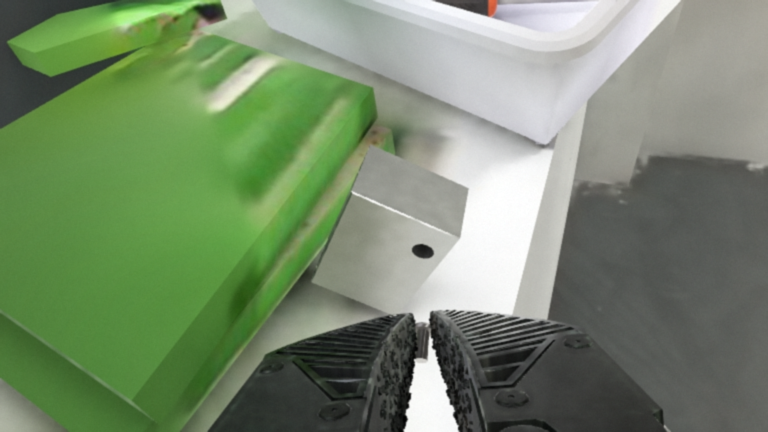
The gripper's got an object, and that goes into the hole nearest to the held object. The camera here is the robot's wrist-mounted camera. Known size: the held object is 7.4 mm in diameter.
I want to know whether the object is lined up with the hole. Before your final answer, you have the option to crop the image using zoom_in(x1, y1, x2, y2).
zoom_in(300, 170, 530, 400)
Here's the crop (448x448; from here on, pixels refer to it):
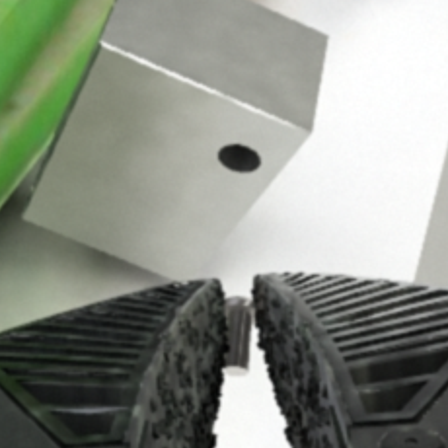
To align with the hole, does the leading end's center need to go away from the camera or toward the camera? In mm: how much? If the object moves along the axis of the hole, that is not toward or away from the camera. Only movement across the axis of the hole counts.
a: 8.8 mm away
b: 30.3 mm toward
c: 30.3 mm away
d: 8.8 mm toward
a
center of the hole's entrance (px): (239, 158)
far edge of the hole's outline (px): (236, 172)
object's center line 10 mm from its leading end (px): (236, 365)
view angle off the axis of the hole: 51°
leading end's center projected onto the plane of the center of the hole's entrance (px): (275, 135)
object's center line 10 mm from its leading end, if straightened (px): (228, 361)
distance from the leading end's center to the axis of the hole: 10.4 mm
